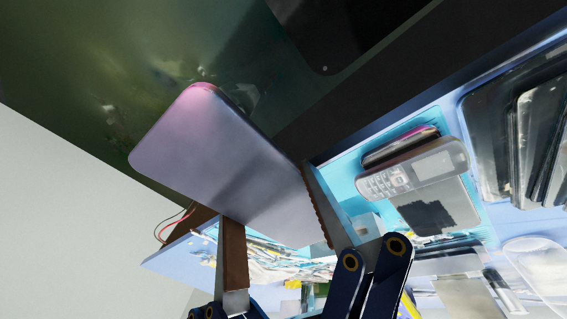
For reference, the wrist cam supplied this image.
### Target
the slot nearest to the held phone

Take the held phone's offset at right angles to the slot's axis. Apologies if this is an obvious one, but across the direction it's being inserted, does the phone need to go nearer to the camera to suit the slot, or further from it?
further
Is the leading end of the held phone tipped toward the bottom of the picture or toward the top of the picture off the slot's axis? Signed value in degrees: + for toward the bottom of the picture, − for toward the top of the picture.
7.2
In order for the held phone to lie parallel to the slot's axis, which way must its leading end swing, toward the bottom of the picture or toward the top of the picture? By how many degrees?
7.2 deg up
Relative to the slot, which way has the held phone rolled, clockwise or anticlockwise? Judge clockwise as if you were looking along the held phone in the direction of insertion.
anticlockwise
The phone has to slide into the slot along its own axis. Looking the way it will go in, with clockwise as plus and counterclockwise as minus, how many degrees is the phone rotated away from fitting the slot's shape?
-9.3°
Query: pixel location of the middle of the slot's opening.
x=341, y=235
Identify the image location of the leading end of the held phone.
x=322, y=235
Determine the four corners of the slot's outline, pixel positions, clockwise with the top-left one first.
x=319, y=236, x=365, y=224, x=368, y=233, x=320, y=244
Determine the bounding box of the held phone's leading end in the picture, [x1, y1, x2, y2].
[298, 221, 350, 249]
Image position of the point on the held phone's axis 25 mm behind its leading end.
x=309, y=226
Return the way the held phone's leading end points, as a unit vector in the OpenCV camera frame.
[0.62, 0.58, 0.52]
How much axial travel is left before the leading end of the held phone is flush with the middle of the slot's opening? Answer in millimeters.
Can't tell exactly from this far: probably 55 to 83 mm. A closer look would help.
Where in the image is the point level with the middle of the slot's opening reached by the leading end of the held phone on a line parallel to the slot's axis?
x=354, y=248
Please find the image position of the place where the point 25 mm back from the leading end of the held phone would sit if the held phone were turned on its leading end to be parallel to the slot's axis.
x=308, y=229
